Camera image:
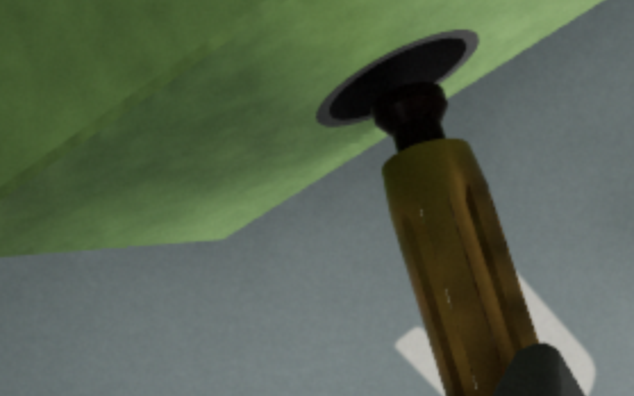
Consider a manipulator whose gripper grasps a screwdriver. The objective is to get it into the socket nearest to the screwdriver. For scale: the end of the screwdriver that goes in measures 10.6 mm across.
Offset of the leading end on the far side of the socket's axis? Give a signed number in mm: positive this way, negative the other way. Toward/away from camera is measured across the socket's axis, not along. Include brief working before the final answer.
Leading end at (407, 99), socket at (398, 80)
Gap along the axis ≈ 2.2 mm
Pushed straight in, it lands at (397, 80)
Its miss has a component of 0.6 px closer to the camera
Scale that way ≈ 2.78 px/mm
Offset = 0.6 / 2.78 = 0.2 mm
Final answer: -0.2

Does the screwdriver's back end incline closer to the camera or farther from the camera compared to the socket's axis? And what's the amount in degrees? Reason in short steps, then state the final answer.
If it were straight, the screwdriver would be seen about 75° from end-on
It's seen about 65° from end-on
Its back end leans 75 - 65 = 10° closer to the camera, so its leading end points farther from the camera
Final answer: 10 deg closer

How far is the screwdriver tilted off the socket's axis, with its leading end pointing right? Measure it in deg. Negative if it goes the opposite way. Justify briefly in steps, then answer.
Leading end at (407, 99)
30 mm back along its center line: (493, 369)
If it were straight, that would be at (542, 351)
The difference has a component of 50.3 px left
At about 9.71 px/mm, that's 50.3 / 9.71 = 5.2 mm
Its back end leans asin(5.2 / 30) = 10° that way, so its leading end points right
Final answer: +10
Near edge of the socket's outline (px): (387, 58)
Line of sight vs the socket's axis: 74 deg
